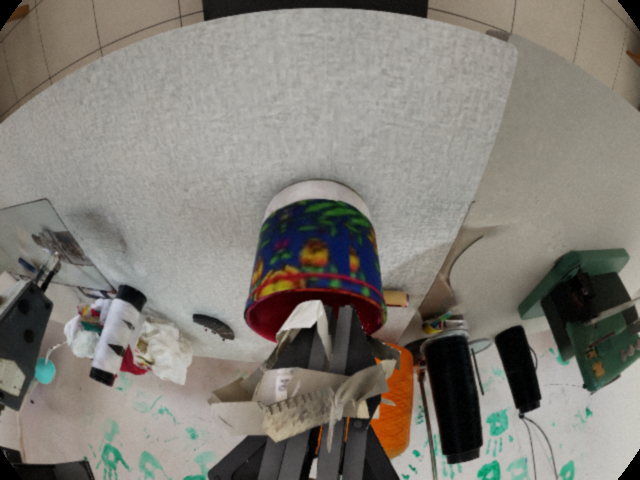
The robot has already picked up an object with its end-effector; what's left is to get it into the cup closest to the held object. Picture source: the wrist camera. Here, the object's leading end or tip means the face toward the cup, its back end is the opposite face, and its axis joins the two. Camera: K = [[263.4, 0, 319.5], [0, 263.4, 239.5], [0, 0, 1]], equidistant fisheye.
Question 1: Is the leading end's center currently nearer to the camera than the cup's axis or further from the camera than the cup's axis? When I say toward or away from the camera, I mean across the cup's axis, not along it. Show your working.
Leading end at (330, 341), cup at (315, 324)
Gap along the axis ≈ 16.0 mm
Pushed straight in, it lands at (330, 313)
Its miss has a component of 10.9 px nearer to the camera
Scale that way ≈ 0.81 px/mm
Offset = 10.9 / 0.81 = 13.5 mm
=> Nearer

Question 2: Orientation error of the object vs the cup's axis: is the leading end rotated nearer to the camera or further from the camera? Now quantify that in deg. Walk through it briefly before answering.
If it were straight, the object would be seen about 68° from end-on
It's seen about 63° from end-on
Its back end leans 68 - 63 = 5° nearer to the camera, so its leading end points further from the camera
=> Further, 5°
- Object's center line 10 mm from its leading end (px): (330, 359)
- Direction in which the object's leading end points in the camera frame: [0.02, -0.65, 0.76]
